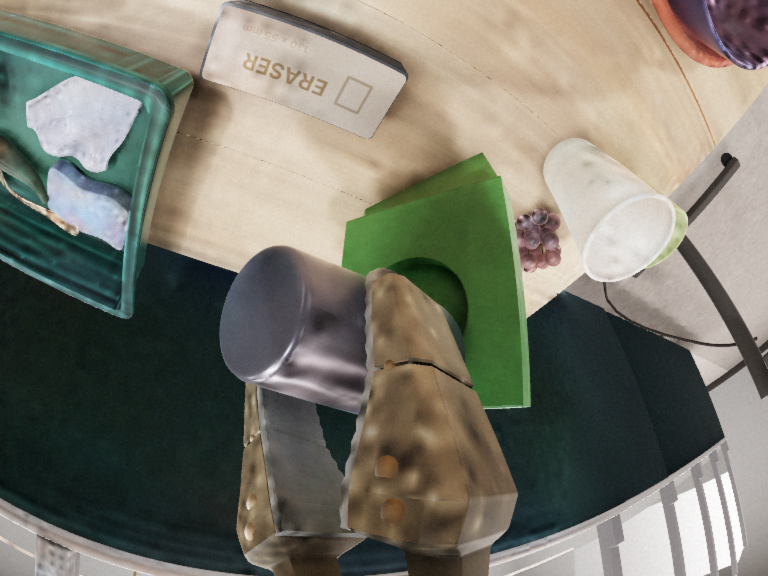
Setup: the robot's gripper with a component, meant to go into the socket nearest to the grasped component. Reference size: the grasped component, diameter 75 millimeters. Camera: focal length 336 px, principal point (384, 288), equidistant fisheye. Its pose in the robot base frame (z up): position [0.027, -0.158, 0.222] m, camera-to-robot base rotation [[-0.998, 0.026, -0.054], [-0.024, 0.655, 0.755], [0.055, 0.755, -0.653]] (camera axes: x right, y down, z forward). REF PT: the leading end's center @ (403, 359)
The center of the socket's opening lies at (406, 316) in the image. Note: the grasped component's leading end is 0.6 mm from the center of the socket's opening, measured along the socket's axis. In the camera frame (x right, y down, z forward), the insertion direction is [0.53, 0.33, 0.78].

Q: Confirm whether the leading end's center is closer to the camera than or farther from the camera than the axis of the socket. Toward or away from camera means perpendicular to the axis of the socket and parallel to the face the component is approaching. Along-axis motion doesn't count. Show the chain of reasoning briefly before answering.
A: Leading end at (403, 359), socket at (406, 316)
Gap along the axis ≈ 0.6 mm
Pushed straight in, it lands at (403, 359)
Its miss has a component of 14.7 px closer to the camera
Scale that way ≈ 1.46 px/mm
Offset = 14.7 / 1.46 = 10.1 mm
=> closer

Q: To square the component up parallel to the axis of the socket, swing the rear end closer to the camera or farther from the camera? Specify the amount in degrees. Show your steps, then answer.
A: If it were straight, the component would be seen about 31° from end-on
It's seen about 30° from end-on
Its rear end leans 31 - 30 = 1° closer to the camera, so its leading end points farther from the camera
=> farther, 1°

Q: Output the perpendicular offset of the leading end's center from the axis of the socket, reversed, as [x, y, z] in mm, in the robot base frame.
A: [-3.3, -9.4, -24.1]

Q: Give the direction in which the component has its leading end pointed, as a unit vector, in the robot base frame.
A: [-0.56, 0.79, -0.24]

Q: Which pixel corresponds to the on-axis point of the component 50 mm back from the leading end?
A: (349, 342)

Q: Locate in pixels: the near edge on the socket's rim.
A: (462, 337)

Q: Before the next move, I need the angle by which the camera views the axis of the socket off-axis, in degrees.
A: 33°

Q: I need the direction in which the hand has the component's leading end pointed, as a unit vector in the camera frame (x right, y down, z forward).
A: [0.53, 0.32, 0.78]

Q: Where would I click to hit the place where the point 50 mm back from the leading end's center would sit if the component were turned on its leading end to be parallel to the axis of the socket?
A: (348, 341)

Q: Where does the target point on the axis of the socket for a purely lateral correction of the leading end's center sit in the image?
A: (406, 315)
